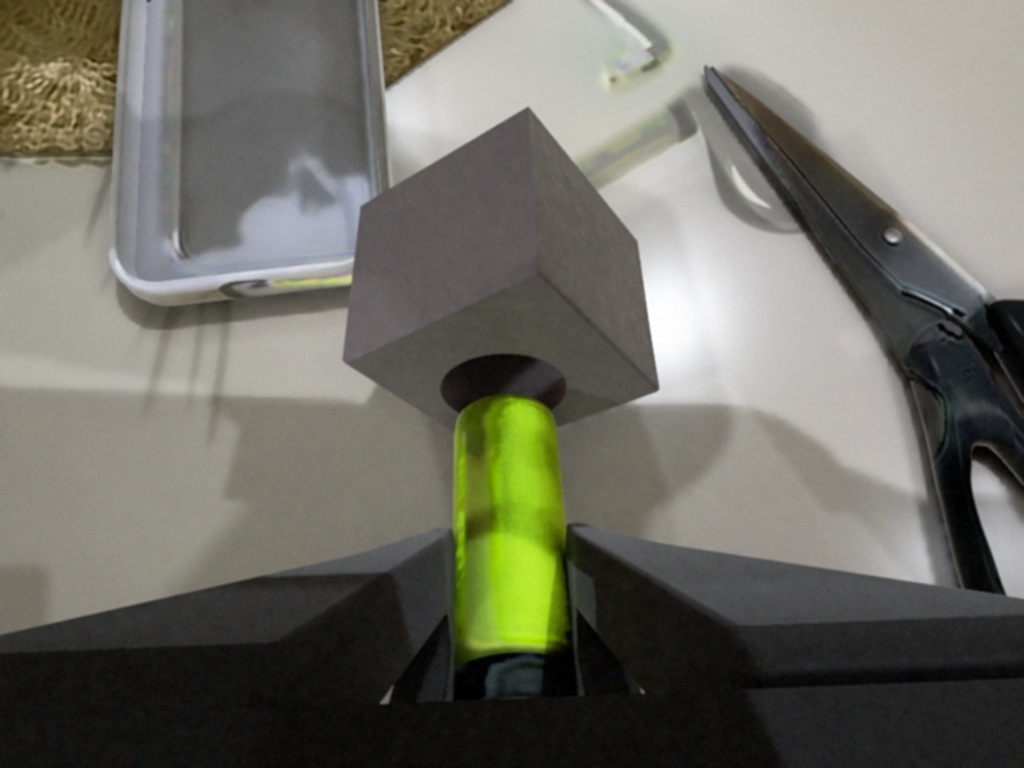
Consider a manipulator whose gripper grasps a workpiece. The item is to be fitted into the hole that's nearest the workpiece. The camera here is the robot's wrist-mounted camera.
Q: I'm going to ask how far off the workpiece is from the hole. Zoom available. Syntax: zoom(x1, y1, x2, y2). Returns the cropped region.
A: zoom(350, 240, 860, 750)
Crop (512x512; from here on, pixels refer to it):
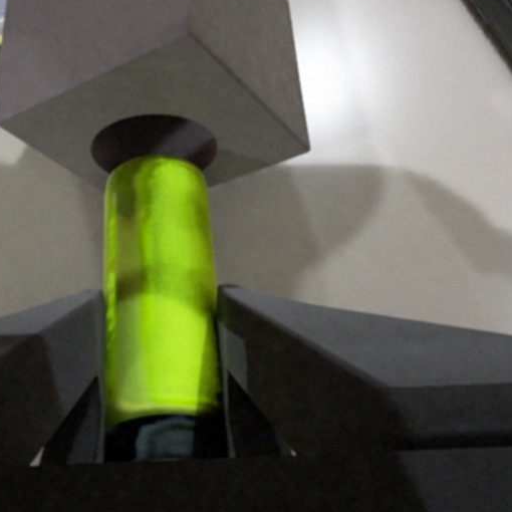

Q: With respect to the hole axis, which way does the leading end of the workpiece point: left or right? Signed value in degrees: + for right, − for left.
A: -1

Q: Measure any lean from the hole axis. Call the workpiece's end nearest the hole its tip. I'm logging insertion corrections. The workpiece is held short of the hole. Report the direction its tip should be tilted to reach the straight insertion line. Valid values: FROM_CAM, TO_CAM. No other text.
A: TO_CAM

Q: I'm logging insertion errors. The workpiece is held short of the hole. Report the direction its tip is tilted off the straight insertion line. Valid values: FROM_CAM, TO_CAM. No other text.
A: FROM_CAM

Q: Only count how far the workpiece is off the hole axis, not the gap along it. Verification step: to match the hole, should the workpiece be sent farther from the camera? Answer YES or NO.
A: NO

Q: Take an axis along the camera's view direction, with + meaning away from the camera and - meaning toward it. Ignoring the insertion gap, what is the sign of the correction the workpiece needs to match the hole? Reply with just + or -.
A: -

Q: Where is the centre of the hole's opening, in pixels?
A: (154, 150)

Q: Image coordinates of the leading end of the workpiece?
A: (156, 182)

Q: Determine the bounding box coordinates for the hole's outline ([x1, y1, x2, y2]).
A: [90, 114, 217, 182]

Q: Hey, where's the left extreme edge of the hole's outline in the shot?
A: (90, 152)

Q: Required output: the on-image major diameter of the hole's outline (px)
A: 127 px

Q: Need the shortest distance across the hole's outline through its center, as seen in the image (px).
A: 69 px

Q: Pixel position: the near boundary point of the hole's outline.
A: (153, 113)

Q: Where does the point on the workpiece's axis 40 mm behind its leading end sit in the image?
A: (164, 415)

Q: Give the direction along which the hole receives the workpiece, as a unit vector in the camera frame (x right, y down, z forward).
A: [-0.02, -0.84, 0.55]

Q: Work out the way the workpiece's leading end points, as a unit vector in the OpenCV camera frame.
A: [-0.03, -0.77, 0.63]

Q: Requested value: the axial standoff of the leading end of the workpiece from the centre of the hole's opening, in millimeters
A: 4.7 mm

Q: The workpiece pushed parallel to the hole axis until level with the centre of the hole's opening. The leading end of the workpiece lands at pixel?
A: (155, 158)
